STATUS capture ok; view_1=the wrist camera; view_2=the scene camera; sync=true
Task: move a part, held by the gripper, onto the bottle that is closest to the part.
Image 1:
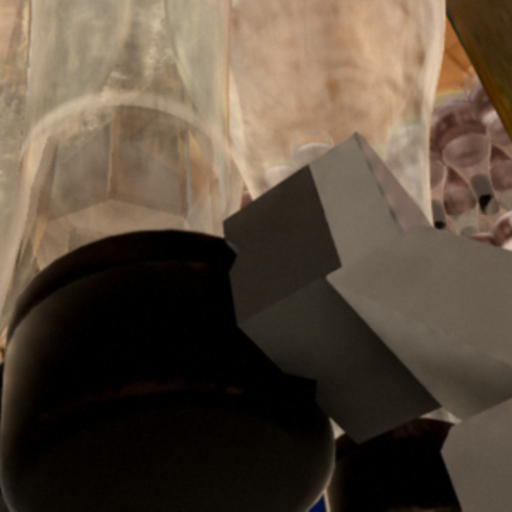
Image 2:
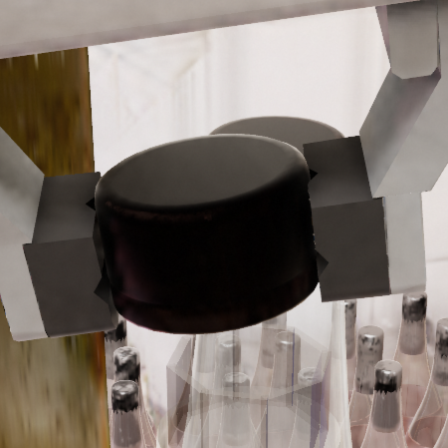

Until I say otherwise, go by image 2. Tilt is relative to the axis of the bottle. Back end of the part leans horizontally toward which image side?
Left
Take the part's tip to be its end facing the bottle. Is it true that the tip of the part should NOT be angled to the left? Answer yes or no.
no
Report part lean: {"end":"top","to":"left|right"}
{"end":"top","to":"left"}
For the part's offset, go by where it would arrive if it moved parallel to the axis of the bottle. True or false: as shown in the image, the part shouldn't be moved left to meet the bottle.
True
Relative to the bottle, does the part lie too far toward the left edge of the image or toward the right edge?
It lies too far toward the left edge.
